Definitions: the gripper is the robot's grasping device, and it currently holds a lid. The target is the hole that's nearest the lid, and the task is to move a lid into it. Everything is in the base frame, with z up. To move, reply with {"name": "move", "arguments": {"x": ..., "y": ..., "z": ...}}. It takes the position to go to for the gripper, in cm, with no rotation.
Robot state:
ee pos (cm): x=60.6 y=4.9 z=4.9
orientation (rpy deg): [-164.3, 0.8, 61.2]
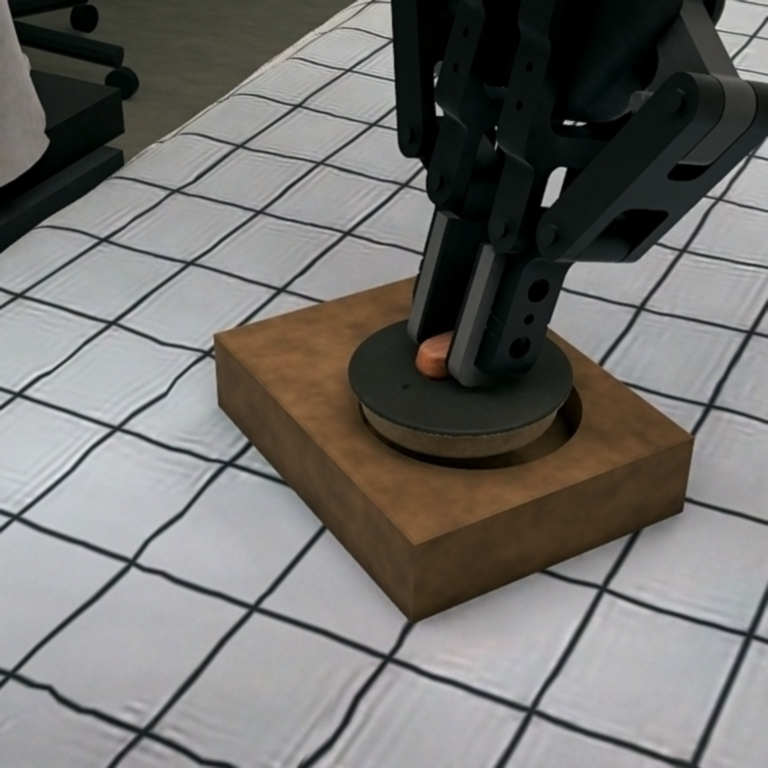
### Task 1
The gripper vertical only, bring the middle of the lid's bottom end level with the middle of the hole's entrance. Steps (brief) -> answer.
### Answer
Now at x=60.6 y=4.9 z=4.9
Move by x=0.0 y=0.0 z=-0.3
x: 60.6 + 0.0 = 60.6
y: 4.9 + 0.0 = 4.9
z: 4.9 - 0.3 = 4.6
Answer: {"name": "move", "arguments": {"x": 60.6, "y": 4.9, "z": 4.6}}
